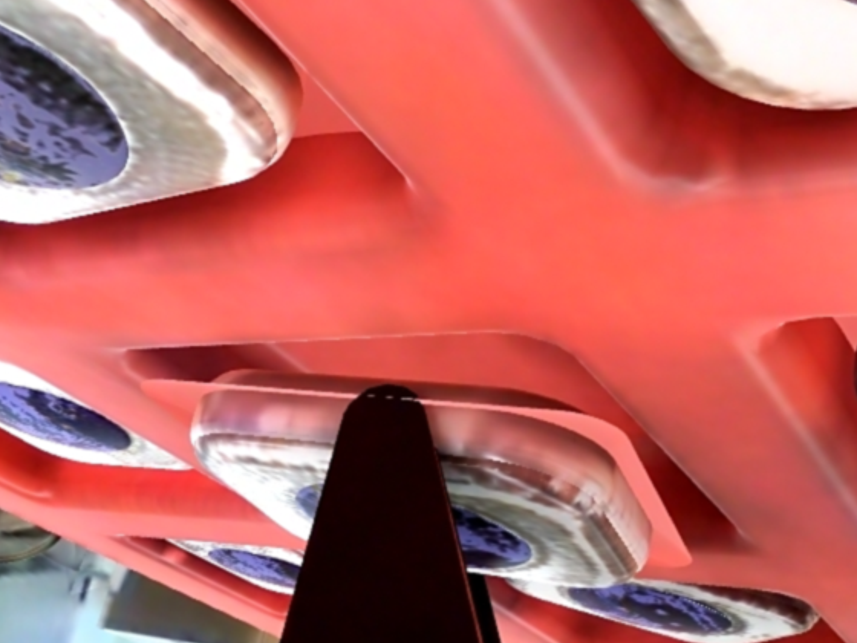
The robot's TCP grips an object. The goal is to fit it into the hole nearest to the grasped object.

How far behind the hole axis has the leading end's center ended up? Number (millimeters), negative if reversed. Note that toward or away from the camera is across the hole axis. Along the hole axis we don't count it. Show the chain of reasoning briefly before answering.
Leading end at (431, 442), hole at (432, 454)
Gap along the axis ≈ 0.8 mm
Pushed straight in, it lands at (433, 435)
Its miss has a component of 18.4 px toward the viewer
Scale that way ≈ 2.73 px/mm
Offset = 18.4 / 2.73 = 6.7 mm
So: -6.7

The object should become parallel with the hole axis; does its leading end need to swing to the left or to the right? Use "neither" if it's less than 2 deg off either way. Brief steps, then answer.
Leading end at (431, 442)
10 mm back along its center line: (411, 529)
If it were straight, that would be at (411, 529)
The difference has a component of 0.3 px to the left
At about 9.37 px/mm, that's 0.3 / 9.37 = 0.0 mm
Its rear end leans asin(0.0 / 10) = 0° that way
So: neither

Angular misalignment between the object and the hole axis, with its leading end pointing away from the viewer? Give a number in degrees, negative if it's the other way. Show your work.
If it were straight, the object would be seen about 72° from end-on
It's seen about 71° from end-on
Its rear end leans 72 - 71 = 1° toward the viewer, so its leading end points away from the viewer
So: 1

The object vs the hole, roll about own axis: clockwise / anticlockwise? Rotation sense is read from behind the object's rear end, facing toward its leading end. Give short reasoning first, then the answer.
Across its leading end, its midline runs from (258, 426) to (635, 462)
Matched to the hole, that would run from (276, 440) to (622, 445)
So it's rolled about 11° clockwise
So: clockwise

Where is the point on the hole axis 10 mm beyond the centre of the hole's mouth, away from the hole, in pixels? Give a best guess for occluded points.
(412, 537)

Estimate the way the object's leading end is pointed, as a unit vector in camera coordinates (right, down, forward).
[0.25, -0.88, 0.40]

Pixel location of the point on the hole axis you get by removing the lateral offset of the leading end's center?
(430, 461)
